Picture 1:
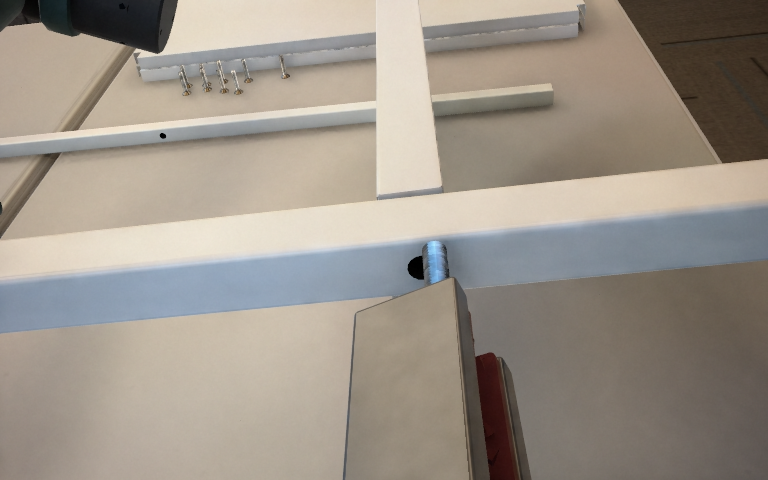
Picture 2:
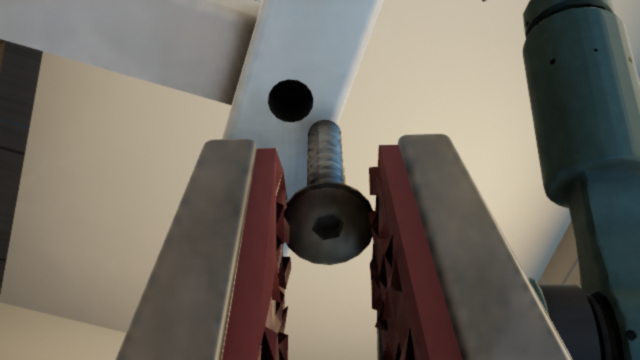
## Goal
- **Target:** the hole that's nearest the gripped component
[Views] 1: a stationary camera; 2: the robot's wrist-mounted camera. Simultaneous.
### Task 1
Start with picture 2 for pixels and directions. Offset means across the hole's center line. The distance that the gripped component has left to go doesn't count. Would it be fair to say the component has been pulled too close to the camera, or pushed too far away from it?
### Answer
pushed
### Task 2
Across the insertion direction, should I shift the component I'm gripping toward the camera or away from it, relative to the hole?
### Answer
I should shift it toward the camera.
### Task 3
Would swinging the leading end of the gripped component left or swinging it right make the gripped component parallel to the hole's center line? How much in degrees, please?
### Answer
0 degrees
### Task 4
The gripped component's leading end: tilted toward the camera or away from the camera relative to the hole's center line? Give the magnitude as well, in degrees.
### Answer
0 degrees
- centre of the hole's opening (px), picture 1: [423, 267]
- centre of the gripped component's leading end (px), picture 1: [434, 248]
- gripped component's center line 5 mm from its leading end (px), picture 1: [435, 265]
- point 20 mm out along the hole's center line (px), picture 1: [429, 339]
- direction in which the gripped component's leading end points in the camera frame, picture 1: [-0.01, -0.62, 0.79]
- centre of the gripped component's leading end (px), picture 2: [324, 133]
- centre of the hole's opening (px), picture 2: [290, 101]
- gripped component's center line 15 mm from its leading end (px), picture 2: [326, 181]
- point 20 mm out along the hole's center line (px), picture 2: [286, 162]
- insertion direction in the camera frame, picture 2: [-0.02, -0.46, 0.89]
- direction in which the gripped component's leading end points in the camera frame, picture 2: [-0.01, -0.45, 0.89]
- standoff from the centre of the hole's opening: 1.7 mm
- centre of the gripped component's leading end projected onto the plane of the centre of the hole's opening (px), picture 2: [324, 129]
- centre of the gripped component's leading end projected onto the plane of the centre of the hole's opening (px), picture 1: [433, 243]
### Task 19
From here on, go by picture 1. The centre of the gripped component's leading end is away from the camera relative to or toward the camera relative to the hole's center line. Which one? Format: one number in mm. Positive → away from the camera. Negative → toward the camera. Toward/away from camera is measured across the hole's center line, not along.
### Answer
-6.0
